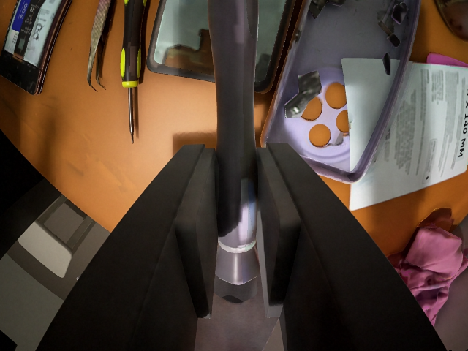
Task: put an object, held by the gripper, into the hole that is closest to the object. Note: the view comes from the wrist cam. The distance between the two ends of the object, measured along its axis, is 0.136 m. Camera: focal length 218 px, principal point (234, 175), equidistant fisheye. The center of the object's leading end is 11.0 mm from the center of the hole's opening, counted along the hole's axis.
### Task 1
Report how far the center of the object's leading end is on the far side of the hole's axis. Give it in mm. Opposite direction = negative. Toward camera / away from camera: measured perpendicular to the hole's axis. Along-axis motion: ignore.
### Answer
-0.5
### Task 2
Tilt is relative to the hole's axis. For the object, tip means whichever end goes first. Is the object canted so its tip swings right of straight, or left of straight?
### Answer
Right
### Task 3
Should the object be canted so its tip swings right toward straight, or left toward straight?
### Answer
Left
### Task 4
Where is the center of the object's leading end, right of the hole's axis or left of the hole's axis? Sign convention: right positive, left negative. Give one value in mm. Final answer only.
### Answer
-0.4
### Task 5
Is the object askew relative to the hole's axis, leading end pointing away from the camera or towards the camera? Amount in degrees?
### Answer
towards, 1°
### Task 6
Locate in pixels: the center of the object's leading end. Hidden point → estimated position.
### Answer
(237, 268)
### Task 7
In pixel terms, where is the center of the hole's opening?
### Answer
(235, 283)
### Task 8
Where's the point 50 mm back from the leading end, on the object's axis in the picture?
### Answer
(235, 136)
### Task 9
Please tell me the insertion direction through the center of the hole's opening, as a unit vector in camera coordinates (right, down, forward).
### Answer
[-0.11, 0.89, 0.45]
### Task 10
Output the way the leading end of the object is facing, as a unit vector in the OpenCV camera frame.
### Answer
[0.02, 0.91, 0.41]
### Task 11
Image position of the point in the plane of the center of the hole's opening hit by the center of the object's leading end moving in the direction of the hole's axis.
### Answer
(234, 284)
